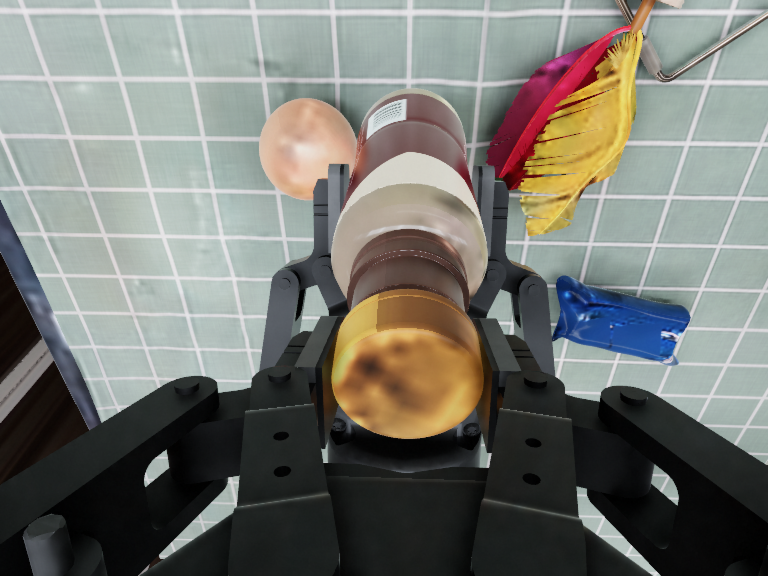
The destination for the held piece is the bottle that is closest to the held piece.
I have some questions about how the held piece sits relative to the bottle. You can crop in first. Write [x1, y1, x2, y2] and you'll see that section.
[280, 210, 490, 420]
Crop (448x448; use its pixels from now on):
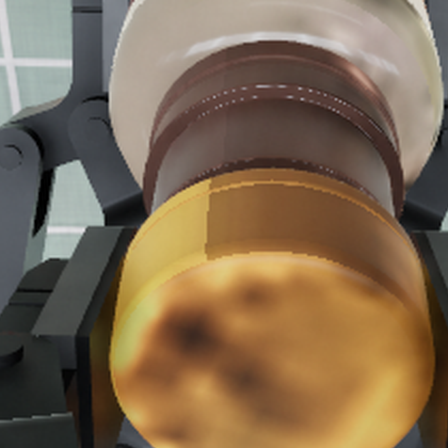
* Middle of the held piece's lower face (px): (271, 294)
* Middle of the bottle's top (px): (271, 262)
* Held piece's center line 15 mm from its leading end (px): (271, 373)
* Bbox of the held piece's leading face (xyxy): [121, 167, 423, 403]
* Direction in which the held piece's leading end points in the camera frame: [0.04, -0.53, 0.85]
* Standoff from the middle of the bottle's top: 6.1 mm
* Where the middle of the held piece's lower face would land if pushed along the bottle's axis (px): (271, 264)

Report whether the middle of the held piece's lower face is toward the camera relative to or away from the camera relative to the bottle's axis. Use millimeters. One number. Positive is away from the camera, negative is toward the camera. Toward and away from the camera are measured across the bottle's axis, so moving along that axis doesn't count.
0.4

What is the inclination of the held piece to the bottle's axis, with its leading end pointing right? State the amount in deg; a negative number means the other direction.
0

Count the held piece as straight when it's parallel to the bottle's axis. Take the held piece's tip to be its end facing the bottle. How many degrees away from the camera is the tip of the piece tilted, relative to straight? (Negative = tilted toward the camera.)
2°
